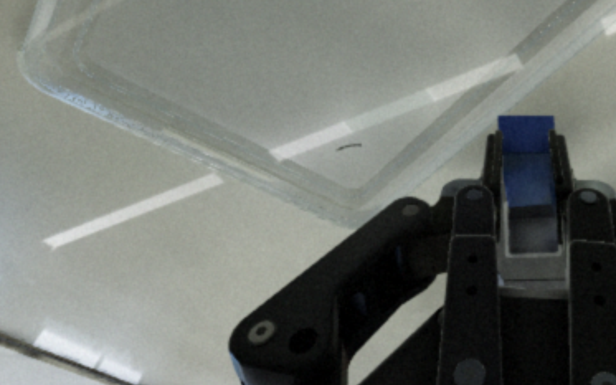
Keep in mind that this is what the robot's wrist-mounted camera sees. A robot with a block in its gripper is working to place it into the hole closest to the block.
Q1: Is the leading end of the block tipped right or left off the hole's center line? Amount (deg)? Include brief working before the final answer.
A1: Leading end at [530, 186]
30 mm back along its center line: [526, 128]
If it were straight, that would be at [527, 136]
The difference has a component of 0.8 px left
At about 2.56 px/mm, that's 0.8 / 2.56 = 0.3 mm
Its back end leans asin(0.3 / 30) = 1° that way, so its leading end points right
Answer: right, 1 degree
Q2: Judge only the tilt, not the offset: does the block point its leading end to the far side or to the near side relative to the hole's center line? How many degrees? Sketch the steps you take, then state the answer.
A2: Leading end at [530, 186]
30 mm back along its center line: [526, 128]
If it were straight, that would be at [527, 136]
The difference has a component of 8.6 px to the far side
At about 1.81 px/mm, that's 8.6 / 1.81 = 4.8 mm
Its back end leans asin(4.8 / 30) = 9° that way, so its leading end points to the near side
Answer: near side, 9 degrees
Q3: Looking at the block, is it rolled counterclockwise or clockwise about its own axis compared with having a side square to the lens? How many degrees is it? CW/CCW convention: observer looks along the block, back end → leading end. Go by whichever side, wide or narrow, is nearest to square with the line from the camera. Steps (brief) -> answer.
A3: Across its leading end, its midline runs from [506, 188] to [554, 185]
Square to the camera, that would run from [506, 187] to [554, 186]
So it's rolled about 2° counterclockwise
Answer: counterclockwise, 2 degrees
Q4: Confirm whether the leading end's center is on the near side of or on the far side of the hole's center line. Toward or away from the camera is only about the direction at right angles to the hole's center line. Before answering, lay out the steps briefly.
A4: Leading end at [530, 186], hole at [533, 227]
Gap along the axis ≈ 36.1 mm
Pushed straight in, it lands at [533, 236]
Its miss has a component of 9.6 px to the near side
Scale that way ≈ 1.87 px/mm
Offset = 9.6 / 1.87 = 5.1 mm
Answer: near side
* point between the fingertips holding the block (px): [526, 152]
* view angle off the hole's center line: 34 degrees
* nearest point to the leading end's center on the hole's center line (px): [530, 177]
